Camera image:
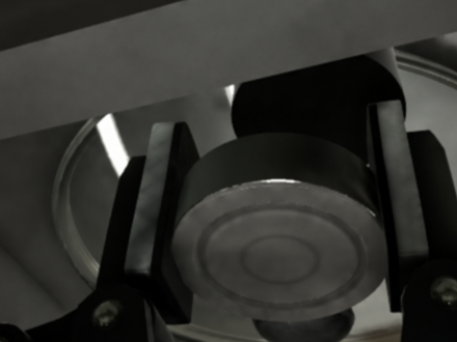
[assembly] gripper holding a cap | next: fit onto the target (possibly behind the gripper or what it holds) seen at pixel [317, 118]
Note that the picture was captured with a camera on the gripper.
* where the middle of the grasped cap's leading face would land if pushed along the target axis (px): (280, 120)
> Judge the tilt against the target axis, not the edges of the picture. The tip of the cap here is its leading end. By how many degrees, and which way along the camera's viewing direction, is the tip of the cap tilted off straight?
2° away from the camera
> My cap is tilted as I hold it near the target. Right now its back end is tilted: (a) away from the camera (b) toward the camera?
b
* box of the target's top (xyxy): [231, 47, 406, 177]
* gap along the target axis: 26 mm
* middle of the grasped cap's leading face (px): (280, 208)
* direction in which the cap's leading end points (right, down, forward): [0.05, -0.64, 0.77]
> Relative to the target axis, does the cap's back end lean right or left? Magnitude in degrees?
0 degrees
